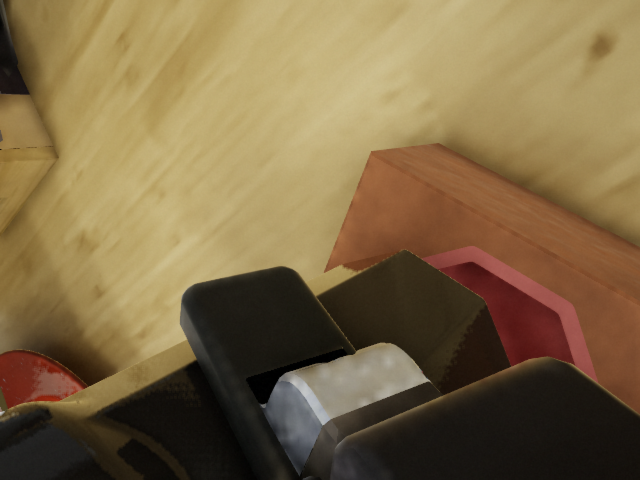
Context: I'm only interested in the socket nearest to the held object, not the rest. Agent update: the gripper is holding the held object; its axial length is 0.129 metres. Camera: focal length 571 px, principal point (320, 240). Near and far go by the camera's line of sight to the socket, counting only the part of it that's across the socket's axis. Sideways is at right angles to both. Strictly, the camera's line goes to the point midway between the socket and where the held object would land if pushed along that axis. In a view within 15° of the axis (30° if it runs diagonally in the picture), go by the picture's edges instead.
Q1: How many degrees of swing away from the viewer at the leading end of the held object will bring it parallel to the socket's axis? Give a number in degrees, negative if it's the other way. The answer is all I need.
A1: +12
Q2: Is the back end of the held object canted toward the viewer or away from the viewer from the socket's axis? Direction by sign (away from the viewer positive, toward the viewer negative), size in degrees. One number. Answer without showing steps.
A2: +12
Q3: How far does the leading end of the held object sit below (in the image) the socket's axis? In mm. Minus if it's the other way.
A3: -12.7
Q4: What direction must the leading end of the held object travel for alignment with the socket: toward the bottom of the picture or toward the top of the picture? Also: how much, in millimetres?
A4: 12.7 mm down
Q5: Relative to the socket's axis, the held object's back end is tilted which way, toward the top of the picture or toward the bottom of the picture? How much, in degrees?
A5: 3° down
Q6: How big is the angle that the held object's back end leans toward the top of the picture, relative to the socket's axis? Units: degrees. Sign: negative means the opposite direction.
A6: -3
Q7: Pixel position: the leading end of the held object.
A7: (413, 348)
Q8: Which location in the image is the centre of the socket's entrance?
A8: (463, 372)
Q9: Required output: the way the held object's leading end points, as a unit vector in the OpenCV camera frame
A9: [0.65, -0.36, 0.67]
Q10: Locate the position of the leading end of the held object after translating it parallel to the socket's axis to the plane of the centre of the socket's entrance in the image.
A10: (443, 326)
